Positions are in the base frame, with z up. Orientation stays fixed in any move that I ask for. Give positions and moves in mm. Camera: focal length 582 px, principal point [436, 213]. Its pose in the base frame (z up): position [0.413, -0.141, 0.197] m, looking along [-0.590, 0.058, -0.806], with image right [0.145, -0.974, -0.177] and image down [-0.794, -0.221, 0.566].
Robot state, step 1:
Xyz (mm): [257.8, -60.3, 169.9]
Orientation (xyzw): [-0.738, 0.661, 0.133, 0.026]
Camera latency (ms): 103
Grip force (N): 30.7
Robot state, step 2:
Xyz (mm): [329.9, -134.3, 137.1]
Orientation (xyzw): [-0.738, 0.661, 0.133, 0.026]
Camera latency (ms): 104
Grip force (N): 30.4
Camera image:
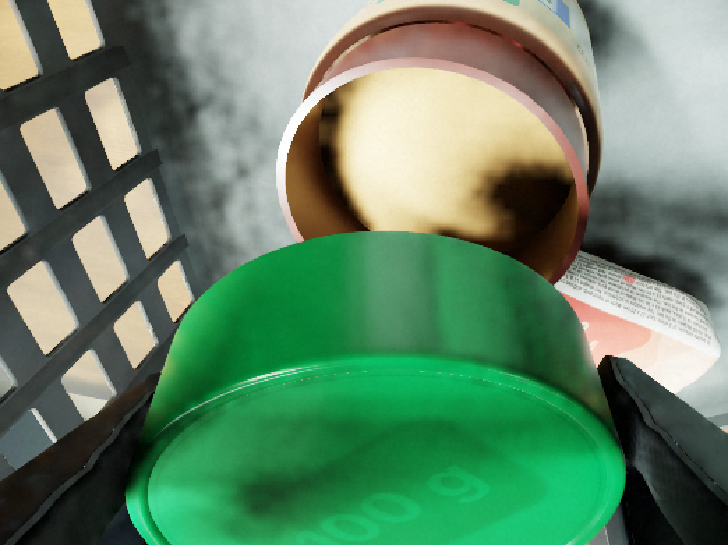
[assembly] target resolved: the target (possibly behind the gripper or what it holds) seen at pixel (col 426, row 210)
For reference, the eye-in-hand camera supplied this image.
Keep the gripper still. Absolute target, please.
[329.9, -134.3, 137.1]

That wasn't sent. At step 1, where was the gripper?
[257.8, -60.3, 169.9]

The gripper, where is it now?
[329.9, -134.3, 137.1]

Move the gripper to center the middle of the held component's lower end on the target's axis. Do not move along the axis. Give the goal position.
[346.2, -133.3, 137.1]
